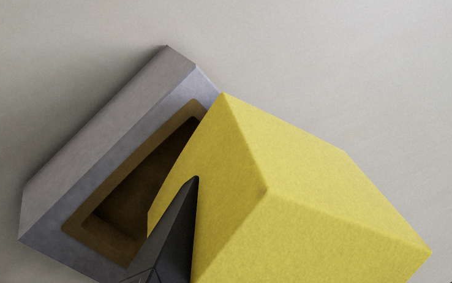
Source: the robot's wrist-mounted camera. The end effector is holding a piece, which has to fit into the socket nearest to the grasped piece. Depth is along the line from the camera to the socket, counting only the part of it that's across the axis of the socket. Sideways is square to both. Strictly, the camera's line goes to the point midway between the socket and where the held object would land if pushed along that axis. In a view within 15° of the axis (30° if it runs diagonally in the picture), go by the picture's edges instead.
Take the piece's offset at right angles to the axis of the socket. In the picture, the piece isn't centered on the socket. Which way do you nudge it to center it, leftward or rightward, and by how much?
Leftward, 26.8 mm

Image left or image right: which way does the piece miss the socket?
Image right

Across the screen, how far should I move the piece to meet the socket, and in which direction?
26.8 mm to the left

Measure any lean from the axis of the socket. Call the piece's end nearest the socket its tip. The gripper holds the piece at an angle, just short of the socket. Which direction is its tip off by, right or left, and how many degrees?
Right, 14 degrees

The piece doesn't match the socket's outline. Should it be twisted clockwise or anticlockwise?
clockwise

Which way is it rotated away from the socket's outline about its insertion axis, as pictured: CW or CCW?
CCW

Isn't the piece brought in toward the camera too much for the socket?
Yes

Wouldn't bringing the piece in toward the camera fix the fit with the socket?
No
